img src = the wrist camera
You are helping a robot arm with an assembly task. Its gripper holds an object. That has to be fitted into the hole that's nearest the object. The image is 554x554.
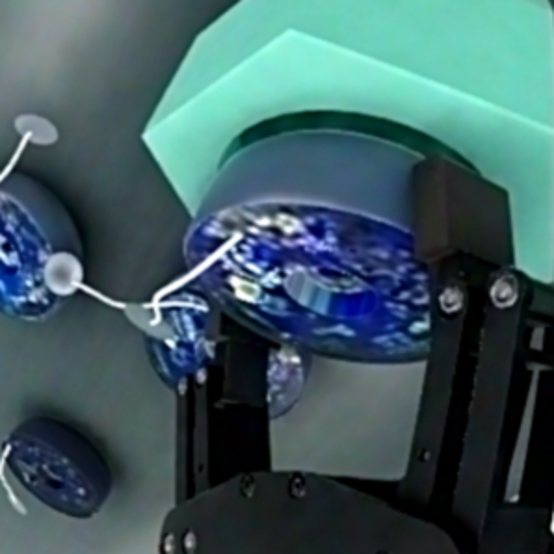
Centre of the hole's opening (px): (355, 214)
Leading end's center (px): (350, 221)
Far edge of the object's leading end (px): (334, 284)
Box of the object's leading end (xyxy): [222, 125, 484, 291]
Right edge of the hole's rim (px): (494, 249)
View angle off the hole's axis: 55°
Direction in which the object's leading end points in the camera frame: [0.27, -0.73, 0.63]
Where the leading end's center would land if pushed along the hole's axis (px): (352, 214)
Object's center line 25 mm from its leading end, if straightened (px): (324, 317)

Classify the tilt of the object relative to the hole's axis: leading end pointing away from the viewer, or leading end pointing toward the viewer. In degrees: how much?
Away, 1°

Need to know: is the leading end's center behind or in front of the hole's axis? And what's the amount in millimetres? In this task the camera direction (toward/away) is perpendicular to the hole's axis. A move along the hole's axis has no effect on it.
0.0 mm
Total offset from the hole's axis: 0.7 mm
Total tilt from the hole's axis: 1°
